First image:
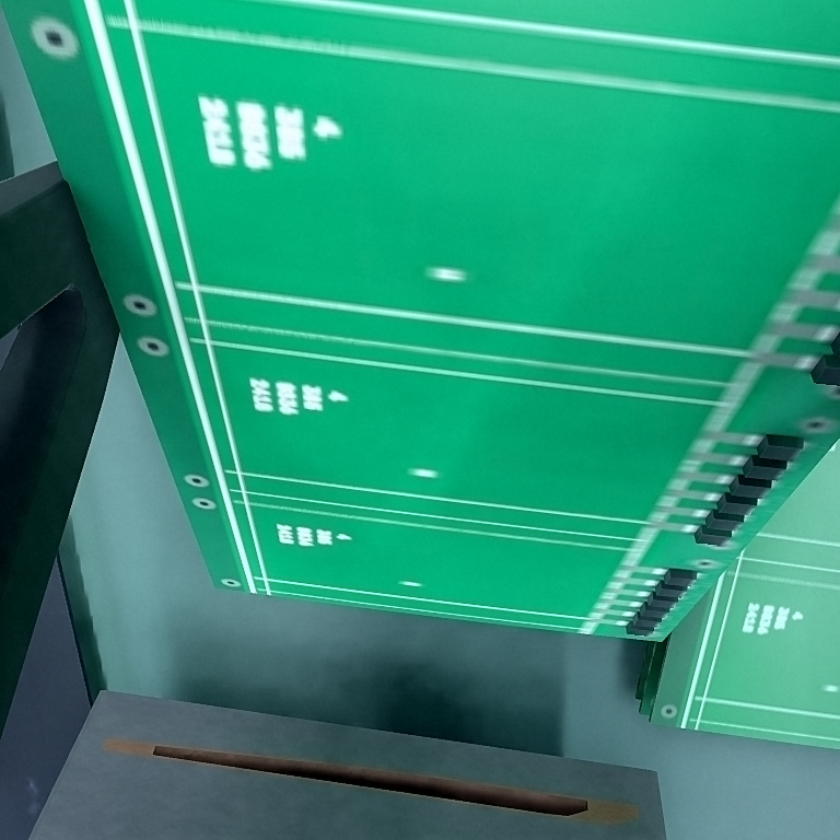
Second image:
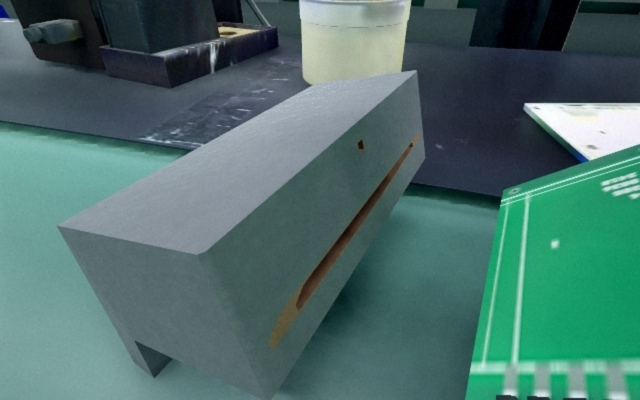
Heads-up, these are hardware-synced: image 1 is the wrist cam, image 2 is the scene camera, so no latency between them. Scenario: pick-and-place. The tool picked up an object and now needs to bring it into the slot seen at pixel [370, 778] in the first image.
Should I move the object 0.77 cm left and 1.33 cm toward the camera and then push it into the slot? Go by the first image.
No. Swing the object's back end 25° away from the camera, pivoting on its leading end. Then make that move, and guide it straight in.
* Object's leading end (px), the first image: (438, 612)
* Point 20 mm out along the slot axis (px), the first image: (379, 706)
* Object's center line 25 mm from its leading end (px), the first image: (449, 555)
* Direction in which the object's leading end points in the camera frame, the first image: [-0.05, 0.53, 0.85]
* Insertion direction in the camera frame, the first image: [-0.11, 0.83, 0.55]
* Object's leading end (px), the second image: (489, 275)
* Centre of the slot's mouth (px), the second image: (371, 202)
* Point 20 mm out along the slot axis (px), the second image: (444, 207)
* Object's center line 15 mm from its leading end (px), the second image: (560, 263)
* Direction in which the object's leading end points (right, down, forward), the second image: [-0.68, 0.31, 0.66]
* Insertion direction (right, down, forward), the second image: [-0.85, -0.06, 0.53]
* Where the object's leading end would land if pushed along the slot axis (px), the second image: (368, 256)
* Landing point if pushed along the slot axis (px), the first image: (419, 726)
